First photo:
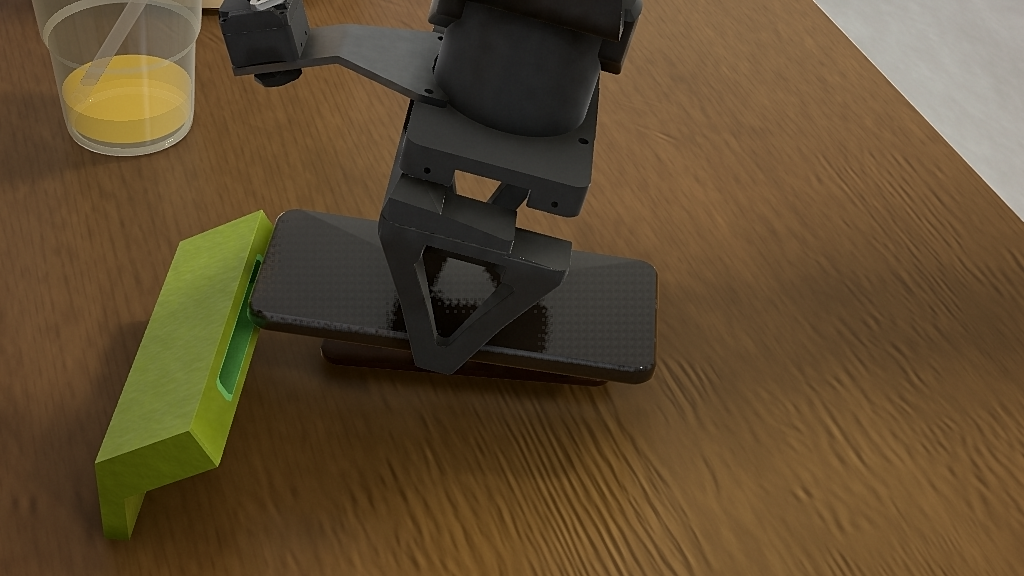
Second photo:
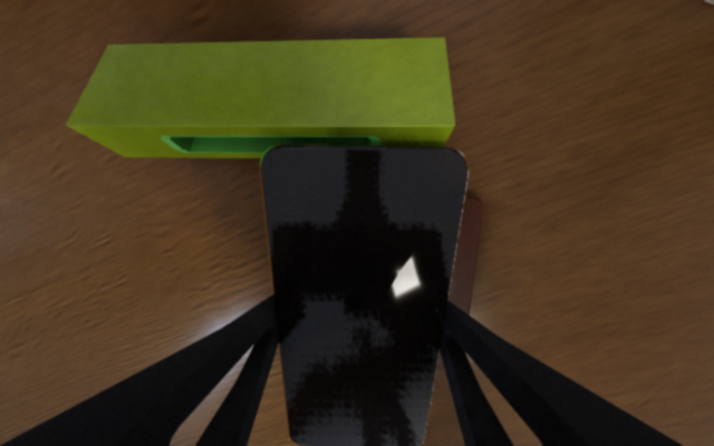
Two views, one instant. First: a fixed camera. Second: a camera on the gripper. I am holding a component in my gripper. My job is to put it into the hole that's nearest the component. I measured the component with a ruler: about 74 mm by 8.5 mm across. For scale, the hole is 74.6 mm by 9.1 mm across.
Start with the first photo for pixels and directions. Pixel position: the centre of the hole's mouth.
[244, 324]

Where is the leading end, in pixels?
[262, 264]

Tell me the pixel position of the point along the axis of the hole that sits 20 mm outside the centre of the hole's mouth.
[289, 307]

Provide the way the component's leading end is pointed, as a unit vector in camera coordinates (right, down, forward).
[-0.99, -0.15, -0.01]

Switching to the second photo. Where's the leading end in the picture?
[363, 145]

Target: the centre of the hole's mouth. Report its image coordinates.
[271, 145]

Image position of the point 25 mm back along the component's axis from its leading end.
[362, 214]

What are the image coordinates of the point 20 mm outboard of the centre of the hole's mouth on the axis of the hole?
[262, 194]

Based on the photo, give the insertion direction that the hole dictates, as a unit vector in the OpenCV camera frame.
[0.04, -0.96, 0.29]

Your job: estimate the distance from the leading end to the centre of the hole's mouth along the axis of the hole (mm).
2

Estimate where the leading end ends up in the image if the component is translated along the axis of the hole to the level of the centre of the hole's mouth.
[363, 141]

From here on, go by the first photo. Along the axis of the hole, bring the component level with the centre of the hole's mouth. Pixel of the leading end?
[258, 265]

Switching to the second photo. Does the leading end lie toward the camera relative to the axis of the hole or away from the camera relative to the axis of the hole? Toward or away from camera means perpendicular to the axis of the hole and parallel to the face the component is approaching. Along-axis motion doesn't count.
toward

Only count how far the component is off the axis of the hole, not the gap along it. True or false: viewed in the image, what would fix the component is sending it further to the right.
False

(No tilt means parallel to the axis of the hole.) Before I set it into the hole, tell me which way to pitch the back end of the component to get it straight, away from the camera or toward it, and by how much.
Toward the camera by 33°

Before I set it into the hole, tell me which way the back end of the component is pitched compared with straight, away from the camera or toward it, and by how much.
Away from the camera by 33°

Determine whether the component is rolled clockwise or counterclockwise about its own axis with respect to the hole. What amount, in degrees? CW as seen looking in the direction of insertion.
2° clockwise

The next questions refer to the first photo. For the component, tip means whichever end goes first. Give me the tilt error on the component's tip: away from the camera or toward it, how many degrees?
Toward the camera, 18°

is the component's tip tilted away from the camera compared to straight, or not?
no
